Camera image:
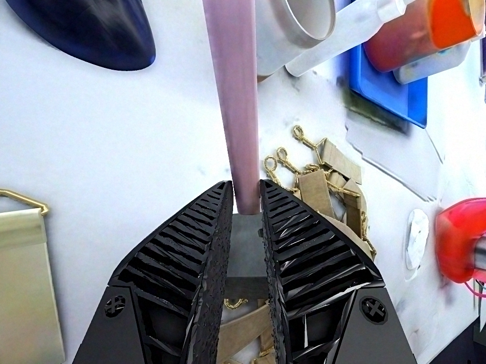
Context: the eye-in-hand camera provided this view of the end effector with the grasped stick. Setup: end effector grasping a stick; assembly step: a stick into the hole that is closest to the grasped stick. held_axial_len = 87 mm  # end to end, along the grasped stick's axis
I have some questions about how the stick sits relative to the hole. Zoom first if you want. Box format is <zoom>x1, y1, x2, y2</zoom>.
<zoom>180, 140, 310, 270</zoom>
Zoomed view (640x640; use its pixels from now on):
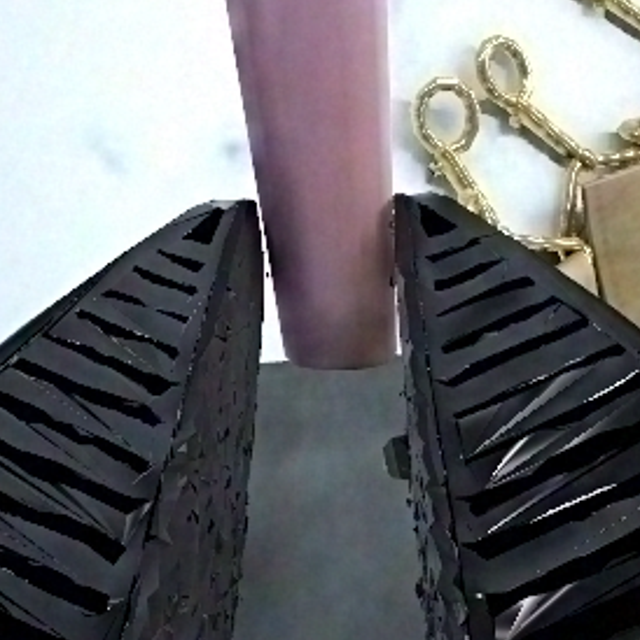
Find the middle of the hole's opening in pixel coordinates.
(434, 455)
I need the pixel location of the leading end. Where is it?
(341, 355)
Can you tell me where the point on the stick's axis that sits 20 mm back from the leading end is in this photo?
(329, 231)
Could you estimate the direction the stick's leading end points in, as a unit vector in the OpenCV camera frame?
[0.08, 0.69, 0.72]
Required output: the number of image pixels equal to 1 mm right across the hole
8.3
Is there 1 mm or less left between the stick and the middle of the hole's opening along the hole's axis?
No
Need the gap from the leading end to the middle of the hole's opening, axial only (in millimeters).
21
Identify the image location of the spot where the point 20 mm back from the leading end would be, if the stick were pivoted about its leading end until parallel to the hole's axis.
(310, 236)
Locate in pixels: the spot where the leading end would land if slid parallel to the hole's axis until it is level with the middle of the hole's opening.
(366, 451)
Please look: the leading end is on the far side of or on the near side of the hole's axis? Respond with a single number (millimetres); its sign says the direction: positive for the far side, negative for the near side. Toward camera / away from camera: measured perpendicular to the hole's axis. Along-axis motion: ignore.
2
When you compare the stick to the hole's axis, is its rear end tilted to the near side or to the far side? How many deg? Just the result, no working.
1 degree to the far side
